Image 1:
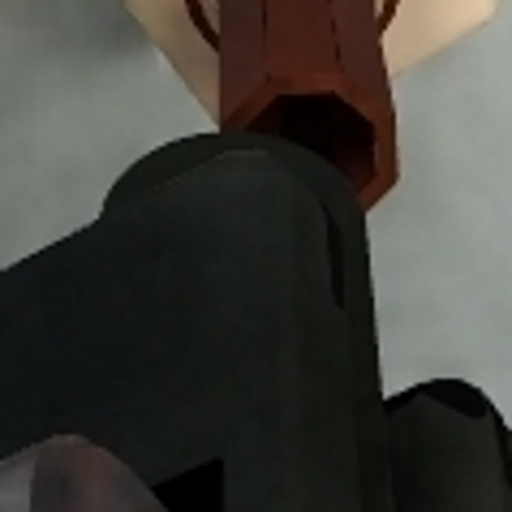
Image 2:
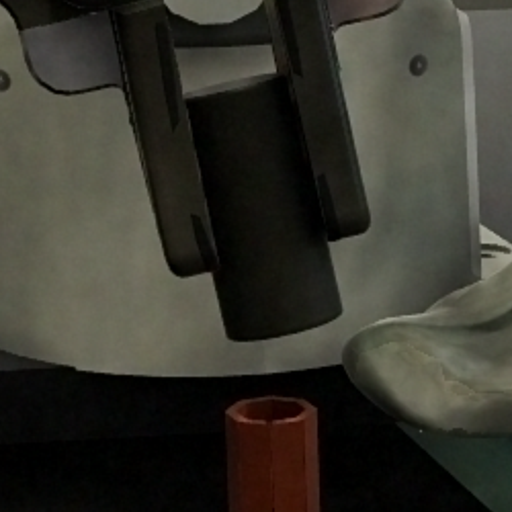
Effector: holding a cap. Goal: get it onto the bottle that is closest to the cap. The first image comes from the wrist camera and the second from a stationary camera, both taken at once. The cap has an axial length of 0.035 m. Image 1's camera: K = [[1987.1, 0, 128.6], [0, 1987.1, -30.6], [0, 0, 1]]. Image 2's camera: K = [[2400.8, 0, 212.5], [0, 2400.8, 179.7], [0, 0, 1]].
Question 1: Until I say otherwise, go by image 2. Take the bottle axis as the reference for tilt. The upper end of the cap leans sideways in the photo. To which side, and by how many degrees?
Left, 11°
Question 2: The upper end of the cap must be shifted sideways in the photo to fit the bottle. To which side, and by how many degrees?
Right, 11°
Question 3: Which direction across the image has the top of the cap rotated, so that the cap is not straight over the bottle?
Left
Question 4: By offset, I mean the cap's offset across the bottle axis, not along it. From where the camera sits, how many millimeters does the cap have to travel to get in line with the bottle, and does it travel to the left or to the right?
2.4 mm, to the left
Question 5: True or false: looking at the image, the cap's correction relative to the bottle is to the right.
False
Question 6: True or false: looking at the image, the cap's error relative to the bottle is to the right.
True
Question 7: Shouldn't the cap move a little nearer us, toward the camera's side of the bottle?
Yes
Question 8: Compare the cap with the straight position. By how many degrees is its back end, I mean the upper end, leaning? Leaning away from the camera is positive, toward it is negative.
+6°
